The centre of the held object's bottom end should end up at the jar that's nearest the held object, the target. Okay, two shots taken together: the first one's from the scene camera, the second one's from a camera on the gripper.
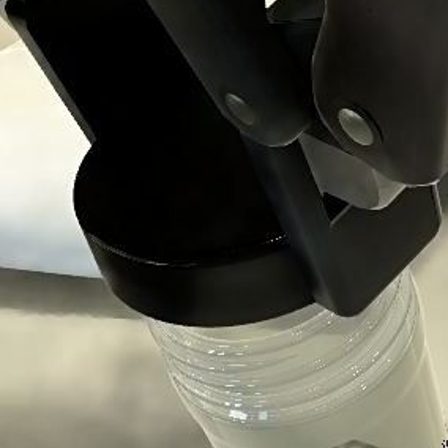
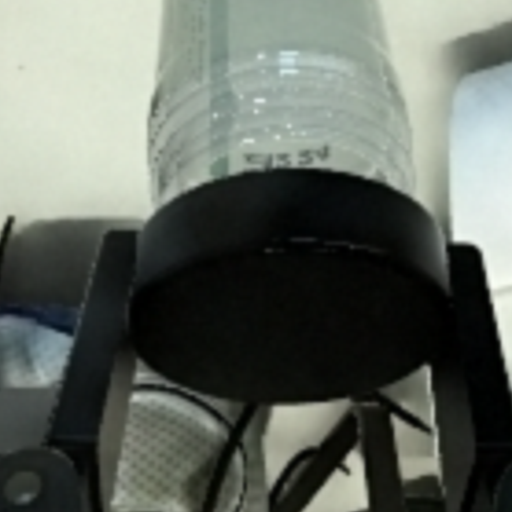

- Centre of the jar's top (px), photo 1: [261, 255]
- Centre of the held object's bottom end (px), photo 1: [244, 217]
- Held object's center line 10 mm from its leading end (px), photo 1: [230, 166]
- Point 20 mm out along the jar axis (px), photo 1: [223, 160]
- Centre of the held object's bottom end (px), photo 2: [291, 260]
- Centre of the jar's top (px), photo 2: [286, 218]
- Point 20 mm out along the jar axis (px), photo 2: [293, 323]
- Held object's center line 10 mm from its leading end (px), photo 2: [291, 317]
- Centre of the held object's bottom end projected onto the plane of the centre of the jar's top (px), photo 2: [288, 218]
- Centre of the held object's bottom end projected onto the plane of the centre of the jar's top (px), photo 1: [259, 254]
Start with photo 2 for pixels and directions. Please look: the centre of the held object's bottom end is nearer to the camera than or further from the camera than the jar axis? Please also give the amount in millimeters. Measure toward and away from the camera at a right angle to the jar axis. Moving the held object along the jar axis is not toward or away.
Nearer, 0.1 mm
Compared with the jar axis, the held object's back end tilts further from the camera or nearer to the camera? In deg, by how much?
Further, 4°
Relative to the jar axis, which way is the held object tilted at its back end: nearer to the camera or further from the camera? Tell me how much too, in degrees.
Further, 4°
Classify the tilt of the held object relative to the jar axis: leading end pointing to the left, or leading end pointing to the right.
Right
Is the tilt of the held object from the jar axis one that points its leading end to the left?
No
